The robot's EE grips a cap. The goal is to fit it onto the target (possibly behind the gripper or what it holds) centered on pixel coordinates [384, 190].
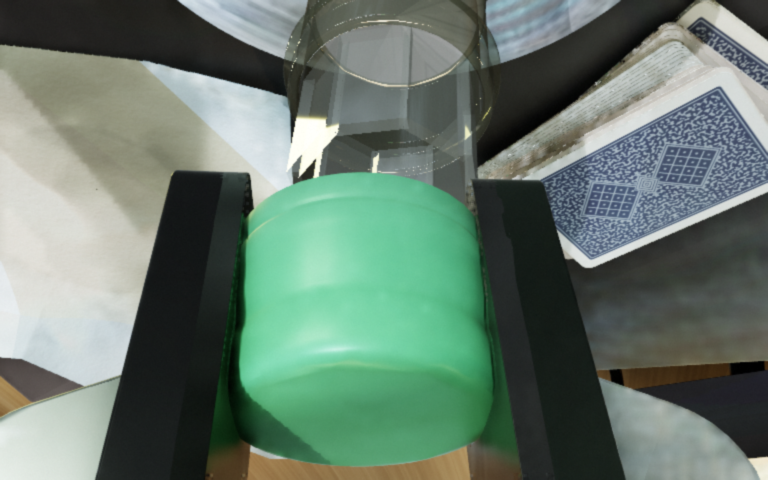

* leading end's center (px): (361, 251)
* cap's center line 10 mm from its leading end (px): (361, 337)
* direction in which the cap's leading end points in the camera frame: [-0.02, -0.81, 0.59]
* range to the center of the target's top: 7.8 cm
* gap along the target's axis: 5.4 mm
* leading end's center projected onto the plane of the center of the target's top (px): (364, 211)
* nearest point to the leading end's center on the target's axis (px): (381, 230)
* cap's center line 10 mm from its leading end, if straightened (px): (354, 333)
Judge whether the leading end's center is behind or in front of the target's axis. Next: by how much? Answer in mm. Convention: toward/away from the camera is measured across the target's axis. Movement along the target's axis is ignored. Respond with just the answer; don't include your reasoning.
3.5 mm behind
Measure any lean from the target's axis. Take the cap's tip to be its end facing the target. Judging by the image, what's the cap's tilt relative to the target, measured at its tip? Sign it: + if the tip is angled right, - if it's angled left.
-4°
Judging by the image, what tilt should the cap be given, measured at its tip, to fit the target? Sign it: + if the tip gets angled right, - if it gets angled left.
4°
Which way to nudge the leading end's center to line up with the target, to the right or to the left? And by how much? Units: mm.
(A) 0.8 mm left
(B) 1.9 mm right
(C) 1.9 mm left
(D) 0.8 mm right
B
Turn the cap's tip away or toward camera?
away
